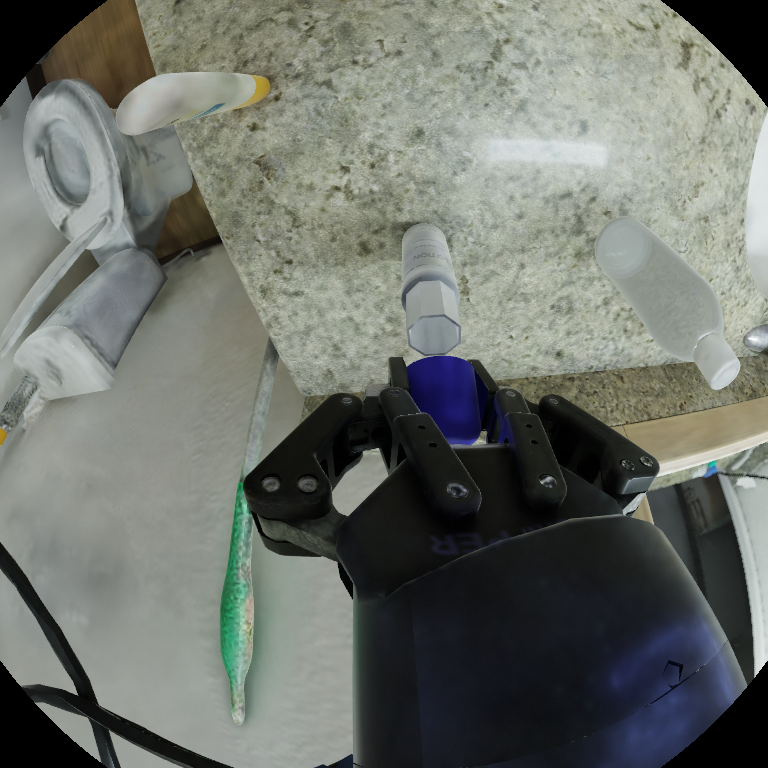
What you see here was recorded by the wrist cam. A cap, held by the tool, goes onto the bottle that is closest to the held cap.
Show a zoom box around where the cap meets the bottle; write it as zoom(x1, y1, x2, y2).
zoom(320, 250, 520, 450)
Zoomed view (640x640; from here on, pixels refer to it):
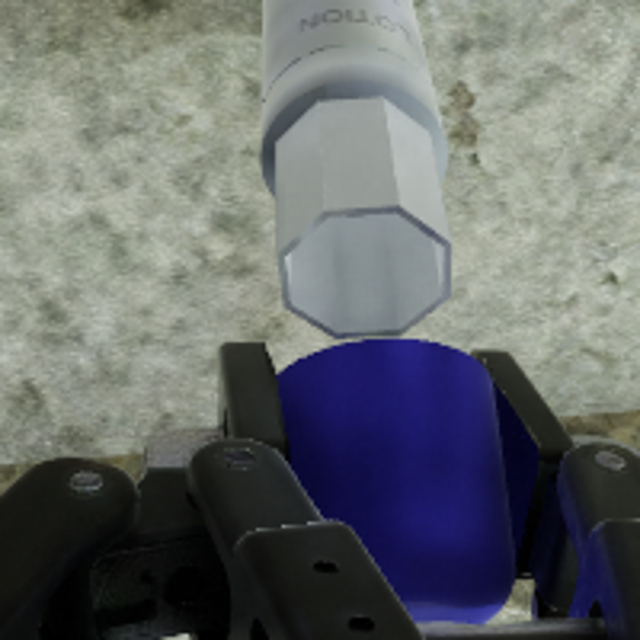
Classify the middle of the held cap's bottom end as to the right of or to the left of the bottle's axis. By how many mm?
0.0 mm
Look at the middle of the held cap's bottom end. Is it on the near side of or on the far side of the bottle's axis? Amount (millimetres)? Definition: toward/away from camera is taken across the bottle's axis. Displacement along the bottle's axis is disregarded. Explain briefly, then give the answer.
Leading end at [377, 401], bottle at [365, 276]
Gap along the axis ≈ 21.4 mm
Pushed straight on, it lands at [368, 307]
Its miss has a component of 31.5 px to the far side
Scale that way ≈ 4.46 px/mm
Offset = 31.5 / 4.46 = 7.1 mm
=> Far side, 7.1 mm
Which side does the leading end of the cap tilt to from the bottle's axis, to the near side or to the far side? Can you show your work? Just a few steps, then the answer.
Leading end at [377, 401]
30 mm back along its center line: [392, 585]
If it were straight, that would be at [390, 564]
The difference has a component of 25.1 px to the far side
At about 3.83 px/mm, that's 25.1 / 3.83 = 6.6 mm
Its back end leans asin(6.6 / 30) = 13° that way, so its leading end points to the near side
=> Near side
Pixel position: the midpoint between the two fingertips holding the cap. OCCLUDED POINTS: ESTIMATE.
[360, 398]
